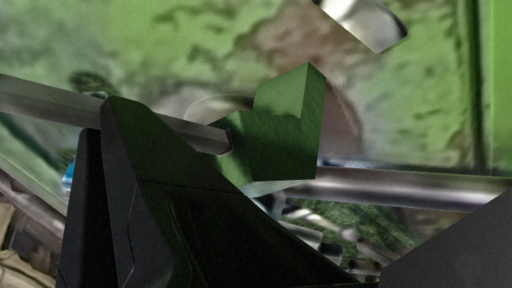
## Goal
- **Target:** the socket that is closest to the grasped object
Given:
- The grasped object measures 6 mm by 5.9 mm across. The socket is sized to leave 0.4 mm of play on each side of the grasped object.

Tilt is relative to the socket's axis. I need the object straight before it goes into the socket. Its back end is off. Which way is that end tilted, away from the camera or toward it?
Away from the camera.

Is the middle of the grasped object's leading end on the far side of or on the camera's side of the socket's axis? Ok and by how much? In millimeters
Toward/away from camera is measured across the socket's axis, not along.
camera's side, 1.8 mm

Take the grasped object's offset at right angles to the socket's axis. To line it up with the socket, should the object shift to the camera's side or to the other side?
the other side

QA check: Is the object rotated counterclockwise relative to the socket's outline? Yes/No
Yes

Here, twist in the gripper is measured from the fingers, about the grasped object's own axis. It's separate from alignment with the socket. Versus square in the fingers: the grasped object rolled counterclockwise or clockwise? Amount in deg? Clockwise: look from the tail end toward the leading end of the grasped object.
clockwise, 6°

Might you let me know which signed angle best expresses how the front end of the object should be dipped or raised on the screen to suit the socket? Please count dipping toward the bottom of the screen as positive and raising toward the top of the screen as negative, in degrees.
-7°

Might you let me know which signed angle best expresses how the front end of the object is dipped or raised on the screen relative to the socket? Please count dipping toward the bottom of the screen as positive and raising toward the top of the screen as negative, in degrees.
+7°
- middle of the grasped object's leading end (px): (222, 143)
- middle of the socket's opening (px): (222, 143)
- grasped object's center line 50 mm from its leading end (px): (65, 108)
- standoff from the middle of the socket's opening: 1.9 mm
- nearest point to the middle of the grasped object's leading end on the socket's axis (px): (218, 142)
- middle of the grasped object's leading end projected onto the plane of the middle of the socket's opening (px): (227, 144)
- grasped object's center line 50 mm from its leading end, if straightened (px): (70, 136)
